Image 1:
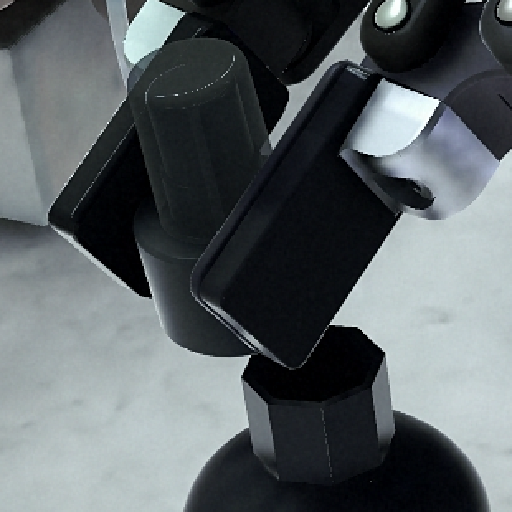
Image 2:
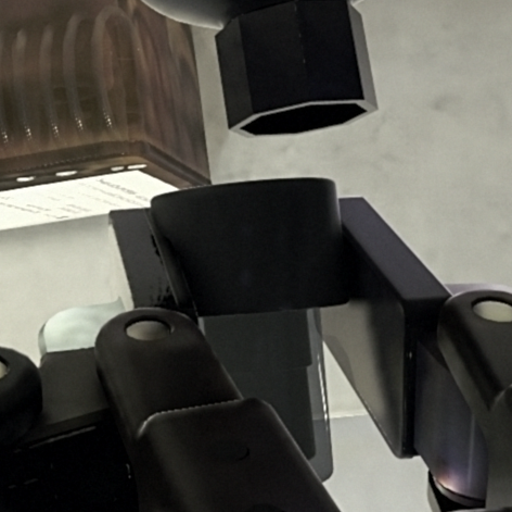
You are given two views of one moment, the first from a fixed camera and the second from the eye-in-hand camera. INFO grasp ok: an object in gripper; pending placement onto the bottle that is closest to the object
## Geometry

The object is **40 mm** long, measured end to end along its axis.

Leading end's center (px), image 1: [247, 302]
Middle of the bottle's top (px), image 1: [312, 364]
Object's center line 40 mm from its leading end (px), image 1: [185, 68]
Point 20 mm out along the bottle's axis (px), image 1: [296, 249]
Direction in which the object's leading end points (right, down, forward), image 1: [0.21, 0.78, 0.58]
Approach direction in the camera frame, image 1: [0.14, 0.82, 0.56]
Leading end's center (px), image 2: [241, 188]
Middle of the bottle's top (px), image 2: [302, 119]
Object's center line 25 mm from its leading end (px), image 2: [260, 368]
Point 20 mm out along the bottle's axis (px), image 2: [325, 261]
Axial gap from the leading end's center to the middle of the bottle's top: 8 mm
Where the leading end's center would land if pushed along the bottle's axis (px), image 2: [232, 131]
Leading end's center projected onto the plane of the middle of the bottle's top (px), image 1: [255, 349]

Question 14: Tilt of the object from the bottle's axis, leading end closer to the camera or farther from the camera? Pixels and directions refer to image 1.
Farther

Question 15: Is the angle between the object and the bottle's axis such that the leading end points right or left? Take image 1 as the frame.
Right

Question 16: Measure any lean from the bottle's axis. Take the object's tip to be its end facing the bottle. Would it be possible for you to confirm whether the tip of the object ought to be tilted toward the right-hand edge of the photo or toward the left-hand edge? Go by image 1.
It ought to be tilted toward the left-hand edge.

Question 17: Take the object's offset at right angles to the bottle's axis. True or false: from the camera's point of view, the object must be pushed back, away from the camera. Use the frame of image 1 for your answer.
False

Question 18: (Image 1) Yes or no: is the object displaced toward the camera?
No

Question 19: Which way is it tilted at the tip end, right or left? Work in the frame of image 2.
right

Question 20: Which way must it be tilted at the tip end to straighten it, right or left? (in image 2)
left
